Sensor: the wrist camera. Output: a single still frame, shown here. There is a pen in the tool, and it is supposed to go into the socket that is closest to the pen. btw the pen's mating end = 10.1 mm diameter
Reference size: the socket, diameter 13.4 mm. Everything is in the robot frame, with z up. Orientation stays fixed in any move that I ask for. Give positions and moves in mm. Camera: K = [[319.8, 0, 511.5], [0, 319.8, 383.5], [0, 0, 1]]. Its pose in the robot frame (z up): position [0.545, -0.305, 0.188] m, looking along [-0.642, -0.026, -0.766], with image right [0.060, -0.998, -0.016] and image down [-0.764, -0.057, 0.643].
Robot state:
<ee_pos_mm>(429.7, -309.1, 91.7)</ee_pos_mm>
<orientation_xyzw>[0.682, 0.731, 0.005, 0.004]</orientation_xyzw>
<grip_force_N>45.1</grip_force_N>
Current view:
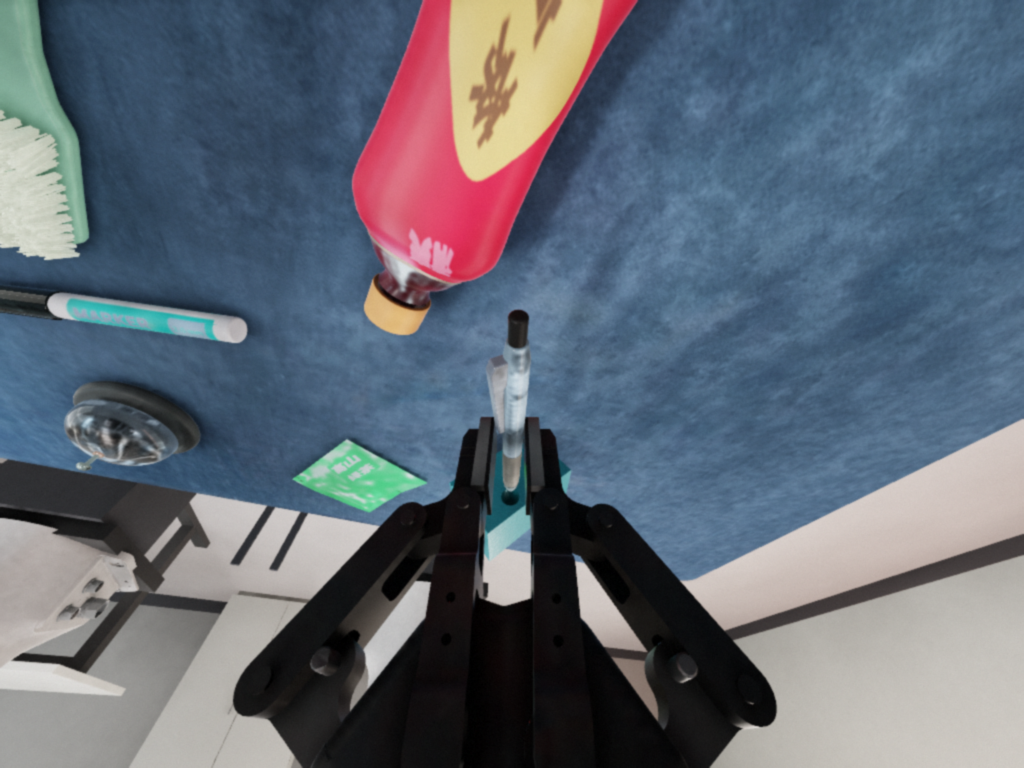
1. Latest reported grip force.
45.1 N
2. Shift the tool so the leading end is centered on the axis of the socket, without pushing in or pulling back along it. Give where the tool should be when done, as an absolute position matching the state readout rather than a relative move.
(429.7, -309.1, 82.7)
